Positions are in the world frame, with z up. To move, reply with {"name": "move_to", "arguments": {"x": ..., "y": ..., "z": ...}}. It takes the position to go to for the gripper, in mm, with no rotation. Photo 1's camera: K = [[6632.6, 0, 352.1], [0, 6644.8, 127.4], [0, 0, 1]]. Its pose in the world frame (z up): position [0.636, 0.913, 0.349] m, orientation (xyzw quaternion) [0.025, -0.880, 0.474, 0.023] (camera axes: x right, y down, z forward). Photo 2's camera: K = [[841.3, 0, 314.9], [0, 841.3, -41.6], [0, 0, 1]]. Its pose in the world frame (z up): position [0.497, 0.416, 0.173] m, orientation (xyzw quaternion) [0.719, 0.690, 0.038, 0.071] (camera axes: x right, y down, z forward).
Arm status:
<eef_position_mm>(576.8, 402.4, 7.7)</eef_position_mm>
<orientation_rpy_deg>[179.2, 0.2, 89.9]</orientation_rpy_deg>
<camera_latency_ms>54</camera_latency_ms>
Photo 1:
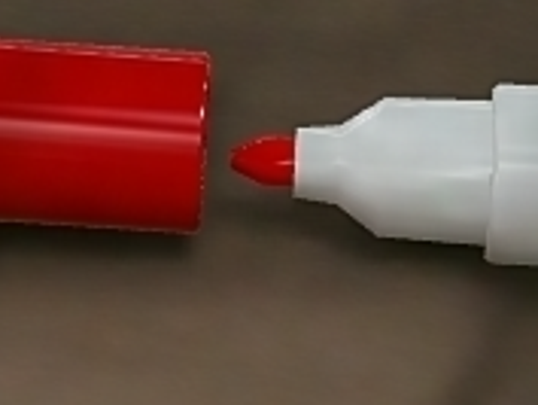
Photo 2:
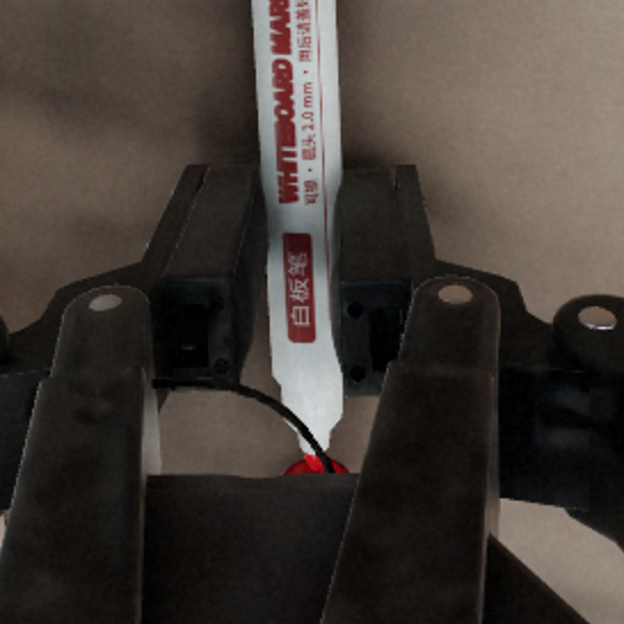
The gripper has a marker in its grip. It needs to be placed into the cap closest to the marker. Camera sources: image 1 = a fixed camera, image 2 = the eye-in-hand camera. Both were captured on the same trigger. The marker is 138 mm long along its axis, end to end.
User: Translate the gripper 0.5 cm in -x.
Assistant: {"name": "move_to", "arguments": {"x": 571.8, "y": 402.4, "z": 7.7}}
